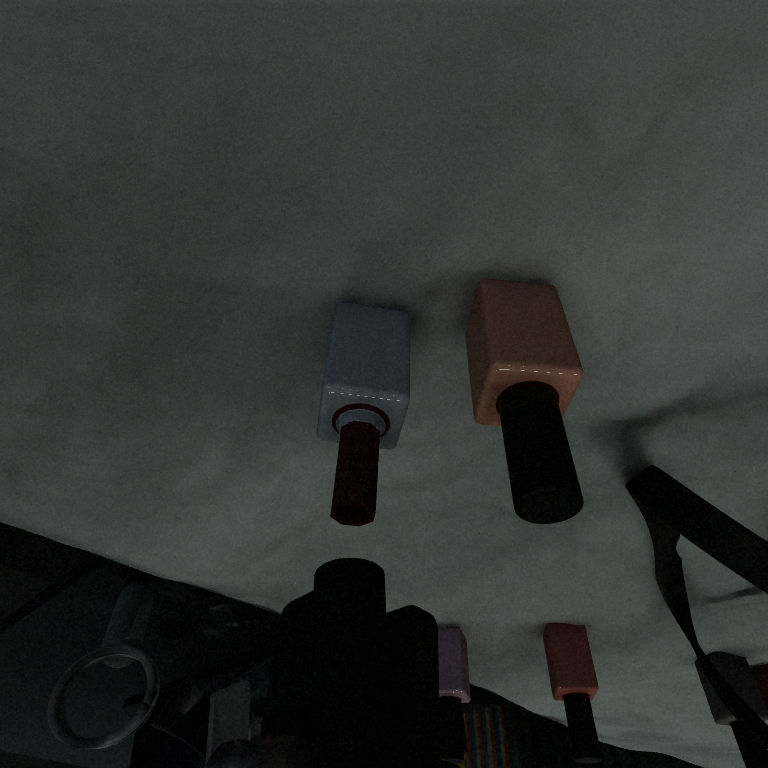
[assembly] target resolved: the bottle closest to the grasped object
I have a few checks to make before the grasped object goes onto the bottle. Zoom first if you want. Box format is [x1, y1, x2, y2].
[280, 470, 440, 630]
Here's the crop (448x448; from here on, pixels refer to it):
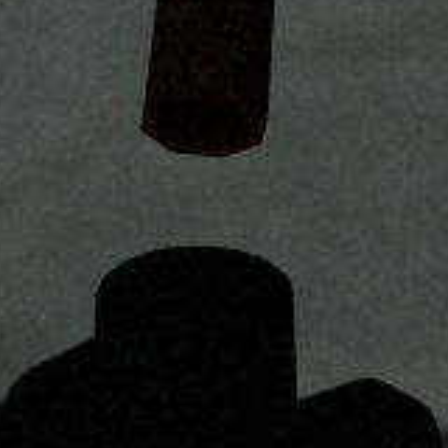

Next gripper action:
Swing the grasped object's tail end 4° left and 2° away from the camera, pivoting on its leading end. Move the grasped object 4.0 mm away from the camera. Then slide it straight on.
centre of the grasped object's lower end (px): [195, 293]
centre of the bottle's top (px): [204, 124]
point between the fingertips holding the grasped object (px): [219, 400]
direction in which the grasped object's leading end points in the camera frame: [-0.04, -0.69, 0.73]

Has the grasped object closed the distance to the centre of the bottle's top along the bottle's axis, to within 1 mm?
no
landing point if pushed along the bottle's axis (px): [211, 102]
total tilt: 5°
